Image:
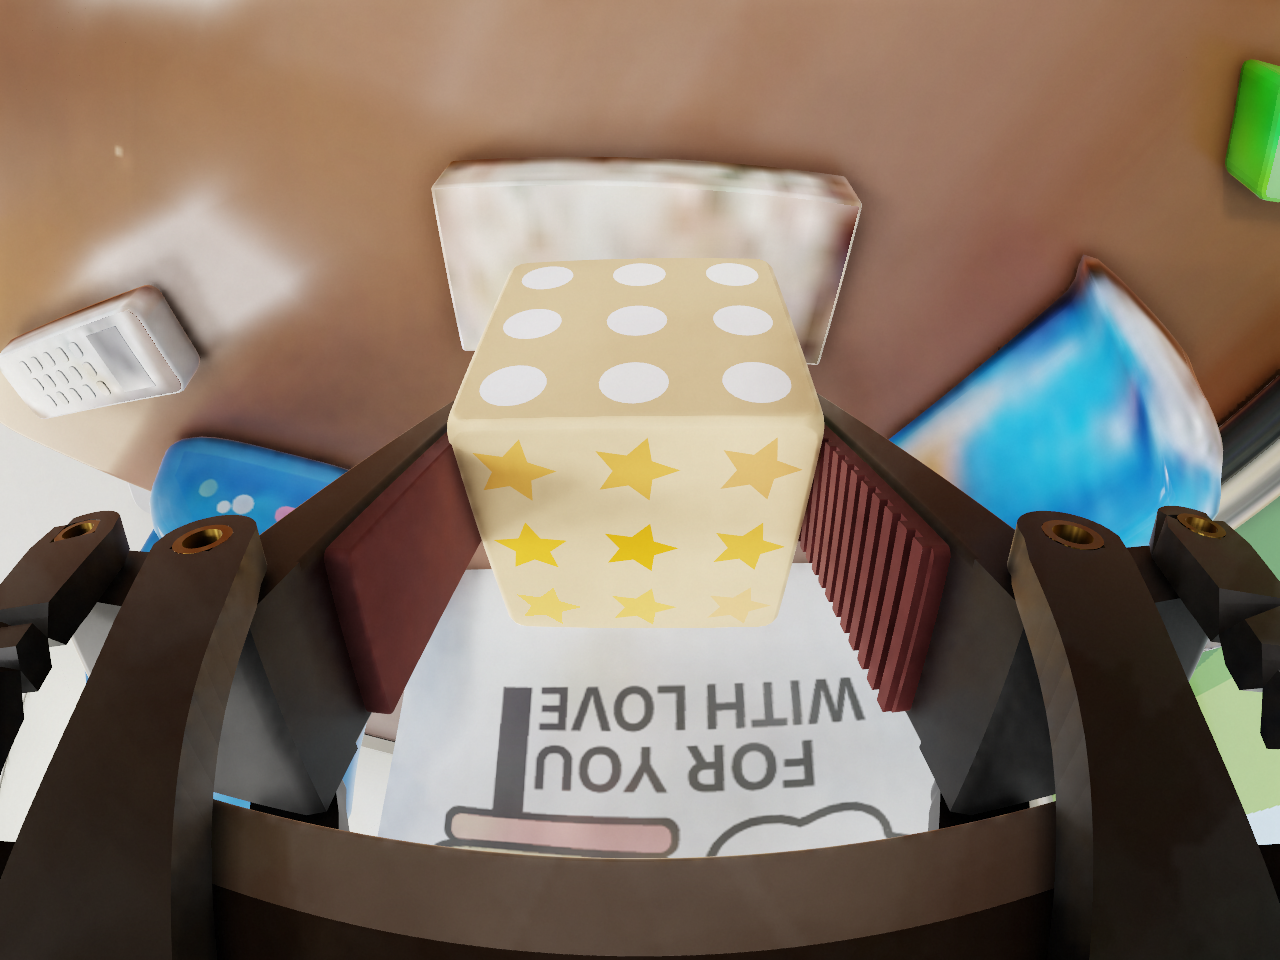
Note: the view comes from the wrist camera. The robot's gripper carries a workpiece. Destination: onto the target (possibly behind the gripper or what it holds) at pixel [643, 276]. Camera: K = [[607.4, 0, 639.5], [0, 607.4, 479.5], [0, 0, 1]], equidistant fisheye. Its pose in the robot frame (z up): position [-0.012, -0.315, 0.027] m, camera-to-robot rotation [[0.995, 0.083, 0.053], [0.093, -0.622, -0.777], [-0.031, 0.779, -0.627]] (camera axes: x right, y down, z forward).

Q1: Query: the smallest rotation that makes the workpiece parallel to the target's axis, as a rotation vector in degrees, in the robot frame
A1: [6, 0, 0]
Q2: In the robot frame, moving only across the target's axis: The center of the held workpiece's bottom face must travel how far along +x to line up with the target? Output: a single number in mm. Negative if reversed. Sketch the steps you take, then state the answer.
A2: Move right ≈ -1.2 mm, along [1.00, 0.06, 0.00]
Move to the far side ≈ -0.4 mm, along [0.06, -1.00, 0.00]
x: -1.2 × 1.0 + -0.4 × 0.06 = -1.2 mm
=> -1.2
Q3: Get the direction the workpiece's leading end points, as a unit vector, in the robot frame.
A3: [0.00, -0.11, -0.99]
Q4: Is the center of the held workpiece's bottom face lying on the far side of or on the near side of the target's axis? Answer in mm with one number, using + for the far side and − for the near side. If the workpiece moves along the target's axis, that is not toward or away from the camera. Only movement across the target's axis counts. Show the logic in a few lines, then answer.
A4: Leading end at (643, 362), target at (643, 276)
Gap along the axis ≈ 38.1 mm
Pushed straight on, it lands at (647, 278)
Its miss has a component of 1.2 px to the far side
Scale that way ≈ 2.91 px/mm
Offset = 1.2 / 2.91 = 0.4 mm
=> 0.4
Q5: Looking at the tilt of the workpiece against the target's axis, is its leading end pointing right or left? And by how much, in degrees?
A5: 0 degrees
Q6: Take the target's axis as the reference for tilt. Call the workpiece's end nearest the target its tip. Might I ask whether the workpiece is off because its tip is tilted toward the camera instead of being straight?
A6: No
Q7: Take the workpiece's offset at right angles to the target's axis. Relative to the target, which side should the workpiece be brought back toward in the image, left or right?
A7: Left
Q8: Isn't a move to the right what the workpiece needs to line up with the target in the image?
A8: No
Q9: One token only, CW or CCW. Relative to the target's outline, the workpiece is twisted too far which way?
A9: CCW
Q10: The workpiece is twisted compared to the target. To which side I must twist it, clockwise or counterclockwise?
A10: Clockwise
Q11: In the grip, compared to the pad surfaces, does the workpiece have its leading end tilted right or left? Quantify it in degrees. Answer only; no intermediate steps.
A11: 1 degree right
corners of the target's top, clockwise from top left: (428, 186), (864, 202), (819, 367), (461, 352)
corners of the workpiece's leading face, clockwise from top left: (511, 261), (770, 256), (750, 448), (544, 450)
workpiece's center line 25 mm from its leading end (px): (641, 430)
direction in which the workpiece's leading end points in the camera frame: [0.02, -0.71, 0.71]
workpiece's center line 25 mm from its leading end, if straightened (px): (640, 439)
